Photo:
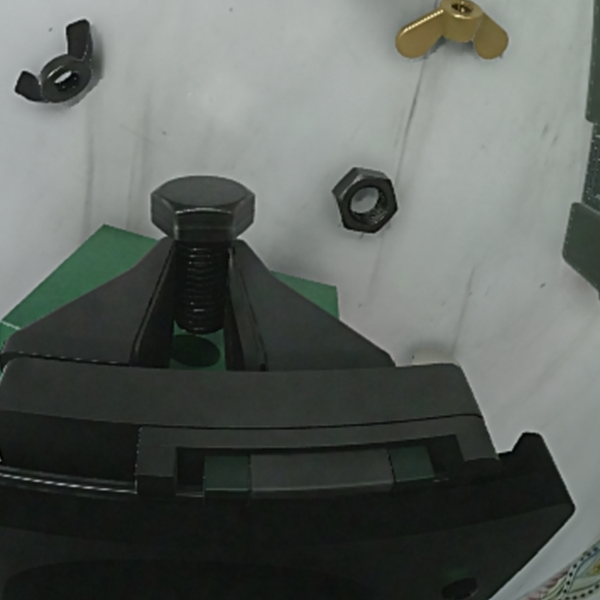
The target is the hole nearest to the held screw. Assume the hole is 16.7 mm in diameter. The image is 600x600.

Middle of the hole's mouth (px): [192, 350]
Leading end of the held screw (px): [201, 321]
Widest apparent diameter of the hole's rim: 58 px
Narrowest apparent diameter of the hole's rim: 31 px
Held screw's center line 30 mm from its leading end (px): [203, 225]
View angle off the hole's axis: 56°
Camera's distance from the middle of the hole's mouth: 16.9 cm
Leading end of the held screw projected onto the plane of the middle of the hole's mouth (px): [193, 354]
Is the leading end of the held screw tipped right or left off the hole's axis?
Right
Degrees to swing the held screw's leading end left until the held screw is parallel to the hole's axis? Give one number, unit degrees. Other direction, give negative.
+11
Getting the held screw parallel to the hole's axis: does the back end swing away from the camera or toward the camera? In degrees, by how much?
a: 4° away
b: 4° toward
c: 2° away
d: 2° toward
a
